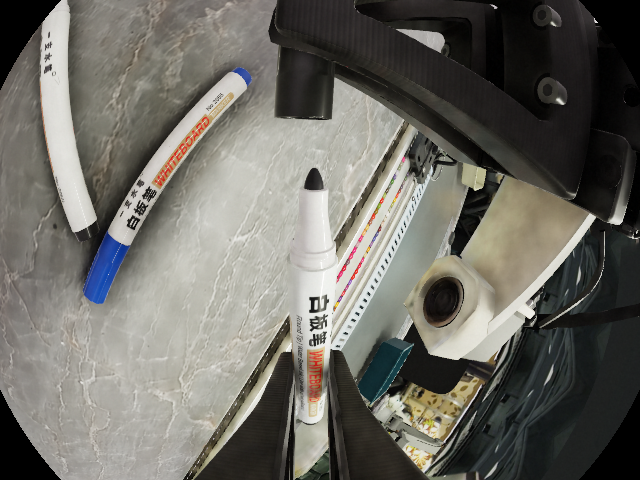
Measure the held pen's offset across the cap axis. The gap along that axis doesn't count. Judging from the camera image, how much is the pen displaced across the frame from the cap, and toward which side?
3.3 mm toward the right

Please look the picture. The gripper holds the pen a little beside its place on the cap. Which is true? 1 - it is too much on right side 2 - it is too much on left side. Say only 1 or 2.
1

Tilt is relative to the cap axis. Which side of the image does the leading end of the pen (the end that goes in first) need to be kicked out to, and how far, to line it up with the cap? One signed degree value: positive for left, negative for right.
-2°

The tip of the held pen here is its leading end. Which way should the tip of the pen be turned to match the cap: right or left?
Right
